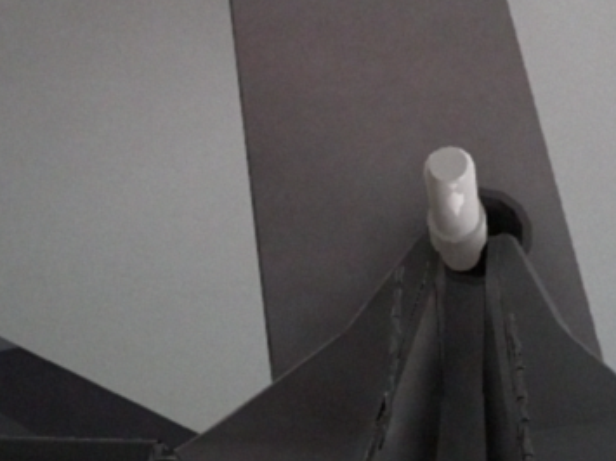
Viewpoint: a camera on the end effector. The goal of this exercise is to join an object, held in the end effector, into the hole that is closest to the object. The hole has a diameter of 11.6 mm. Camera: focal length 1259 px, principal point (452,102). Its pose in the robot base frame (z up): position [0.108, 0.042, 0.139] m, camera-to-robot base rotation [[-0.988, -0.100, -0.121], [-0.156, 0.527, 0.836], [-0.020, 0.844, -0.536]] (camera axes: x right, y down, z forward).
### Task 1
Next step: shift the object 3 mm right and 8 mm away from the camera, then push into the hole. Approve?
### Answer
Yes. It's already straight, so go ahead.
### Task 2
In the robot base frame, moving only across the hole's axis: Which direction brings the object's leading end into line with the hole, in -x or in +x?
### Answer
-x
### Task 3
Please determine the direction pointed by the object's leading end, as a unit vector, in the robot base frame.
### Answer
[-0.22, 0.98, -0.02]
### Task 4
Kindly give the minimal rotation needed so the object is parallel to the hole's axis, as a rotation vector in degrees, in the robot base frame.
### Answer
[1, 0, 2]
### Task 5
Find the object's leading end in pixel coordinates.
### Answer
(461,253)
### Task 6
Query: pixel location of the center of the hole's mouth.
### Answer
(478,235)
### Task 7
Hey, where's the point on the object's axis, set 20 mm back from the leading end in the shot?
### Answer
(449,173)
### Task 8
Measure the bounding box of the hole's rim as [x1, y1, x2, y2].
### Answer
[434, 195, 522, 277]
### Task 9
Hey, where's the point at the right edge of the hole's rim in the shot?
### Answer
(523,226)
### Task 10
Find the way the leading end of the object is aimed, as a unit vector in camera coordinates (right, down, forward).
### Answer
[0.07, 0.52, 0.85]
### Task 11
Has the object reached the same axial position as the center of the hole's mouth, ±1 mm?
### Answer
No
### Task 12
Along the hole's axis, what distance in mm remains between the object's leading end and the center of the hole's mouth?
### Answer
13 mm
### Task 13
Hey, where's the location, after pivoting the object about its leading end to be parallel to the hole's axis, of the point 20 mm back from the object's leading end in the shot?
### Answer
(443,169)
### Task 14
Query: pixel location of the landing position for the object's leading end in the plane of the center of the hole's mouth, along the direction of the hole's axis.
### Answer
(471,298)
